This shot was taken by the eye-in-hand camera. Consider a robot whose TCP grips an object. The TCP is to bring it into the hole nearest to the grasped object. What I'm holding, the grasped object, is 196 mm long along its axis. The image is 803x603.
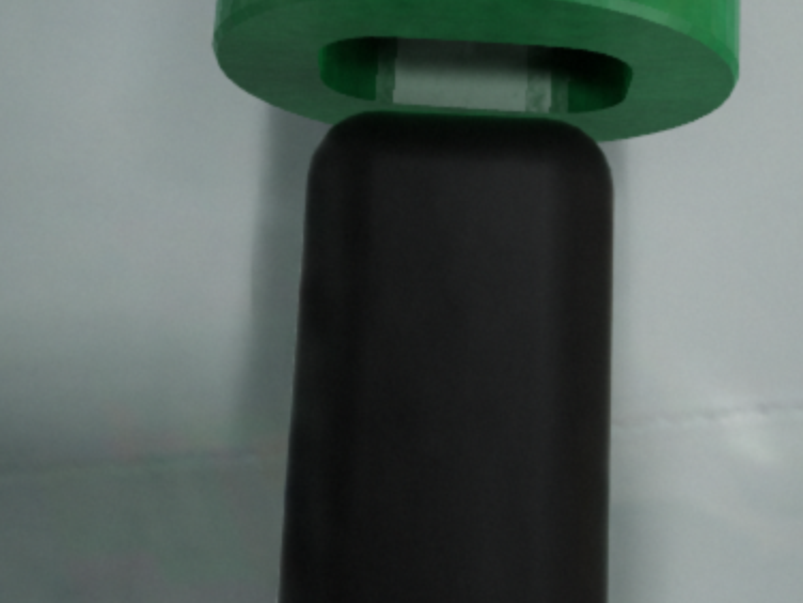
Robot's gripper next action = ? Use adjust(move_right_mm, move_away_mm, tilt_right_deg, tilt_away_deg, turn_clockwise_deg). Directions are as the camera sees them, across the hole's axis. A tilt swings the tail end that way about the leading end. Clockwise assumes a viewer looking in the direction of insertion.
adjust(0.5, -0.1, -1, 1, 0)
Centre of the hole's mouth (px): (474,76)
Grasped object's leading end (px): (462,126)
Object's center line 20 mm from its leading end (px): (446,489)
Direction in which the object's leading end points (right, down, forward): [0.05, -0.92, 0.38]
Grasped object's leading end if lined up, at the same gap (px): (471,126)
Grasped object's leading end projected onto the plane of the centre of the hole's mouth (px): (465,76)
